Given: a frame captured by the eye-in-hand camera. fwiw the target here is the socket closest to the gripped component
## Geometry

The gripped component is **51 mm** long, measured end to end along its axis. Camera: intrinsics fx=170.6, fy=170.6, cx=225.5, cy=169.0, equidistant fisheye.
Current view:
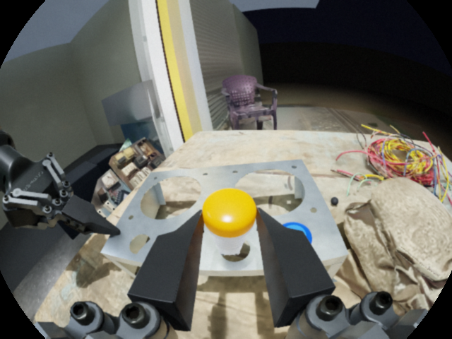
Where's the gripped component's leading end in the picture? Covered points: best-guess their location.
(229, 248)
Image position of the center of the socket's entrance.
(235, 248)
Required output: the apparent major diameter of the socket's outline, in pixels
30 px
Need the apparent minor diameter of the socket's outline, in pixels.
25 px
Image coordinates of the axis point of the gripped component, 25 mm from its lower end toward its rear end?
(229, 230)
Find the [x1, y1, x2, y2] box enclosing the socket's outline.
[220, 236, 250, 261]
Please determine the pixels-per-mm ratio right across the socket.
1.4
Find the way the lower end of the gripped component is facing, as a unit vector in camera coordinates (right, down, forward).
[0.02, 0.79, 0.61]
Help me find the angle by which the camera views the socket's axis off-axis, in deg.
31°
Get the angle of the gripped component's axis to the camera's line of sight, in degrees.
26°
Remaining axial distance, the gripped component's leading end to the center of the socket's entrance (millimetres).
2 mm
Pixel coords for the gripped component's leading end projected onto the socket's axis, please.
(234, 247)
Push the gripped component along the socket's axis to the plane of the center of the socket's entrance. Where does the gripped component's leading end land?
(229, 250)
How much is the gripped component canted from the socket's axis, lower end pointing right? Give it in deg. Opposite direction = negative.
-6
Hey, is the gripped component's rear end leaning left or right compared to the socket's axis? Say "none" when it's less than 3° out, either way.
Right
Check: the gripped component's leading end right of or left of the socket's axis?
Left
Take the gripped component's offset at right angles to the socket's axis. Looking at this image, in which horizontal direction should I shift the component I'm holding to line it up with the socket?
To the right.
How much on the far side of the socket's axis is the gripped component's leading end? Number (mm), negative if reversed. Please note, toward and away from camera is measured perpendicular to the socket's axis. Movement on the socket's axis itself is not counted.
0
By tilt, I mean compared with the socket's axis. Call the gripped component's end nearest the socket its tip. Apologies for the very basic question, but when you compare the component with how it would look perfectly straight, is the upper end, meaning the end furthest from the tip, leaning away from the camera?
No
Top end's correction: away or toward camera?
away
